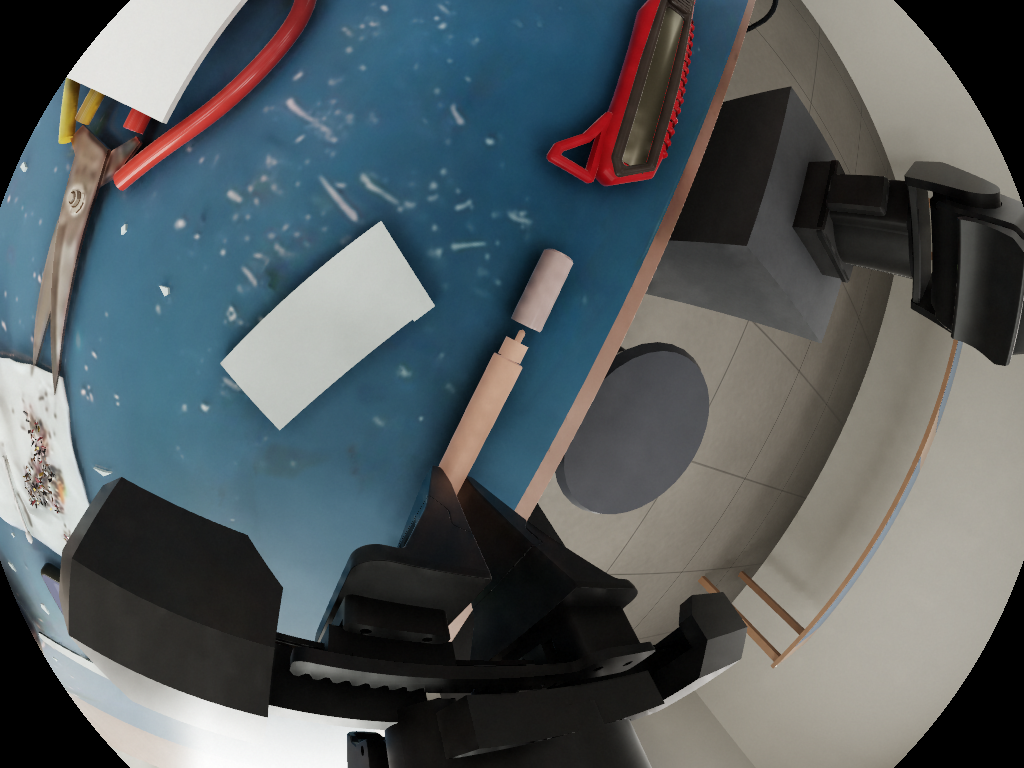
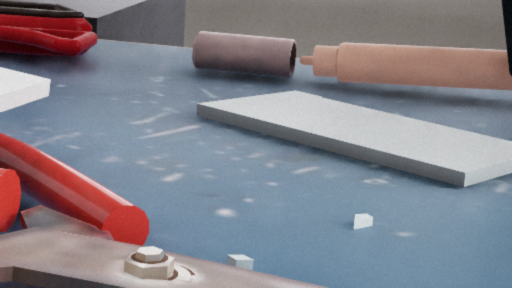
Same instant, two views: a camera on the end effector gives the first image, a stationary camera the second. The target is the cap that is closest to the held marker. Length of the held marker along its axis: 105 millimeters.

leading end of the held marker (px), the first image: (523, 330)
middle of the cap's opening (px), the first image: (525, 325)
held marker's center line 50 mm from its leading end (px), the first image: (464, 448)
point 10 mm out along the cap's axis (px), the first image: (513, 349)
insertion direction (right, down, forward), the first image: [0.42, -0.89, -0.18]
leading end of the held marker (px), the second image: (299, 60)
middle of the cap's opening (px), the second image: (292, 58)
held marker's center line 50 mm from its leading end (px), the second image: (472, 68)
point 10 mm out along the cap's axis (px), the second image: (326, 62)
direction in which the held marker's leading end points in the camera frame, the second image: [-0.97, -0.07, 0.25]
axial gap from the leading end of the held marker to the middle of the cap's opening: 2.0 mm
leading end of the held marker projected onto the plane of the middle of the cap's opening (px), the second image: (292, 59)
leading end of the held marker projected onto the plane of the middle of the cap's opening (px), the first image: (525, 325)
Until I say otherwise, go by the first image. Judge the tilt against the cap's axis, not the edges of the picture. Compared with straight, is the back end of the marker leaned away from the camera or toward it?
Toward the camera
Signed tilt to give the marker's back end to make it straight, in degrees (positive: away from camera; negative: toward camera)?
+4°
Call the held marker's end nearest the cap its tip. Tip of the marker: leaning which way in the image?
Right
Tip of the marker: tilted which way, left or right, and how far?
2° to the right
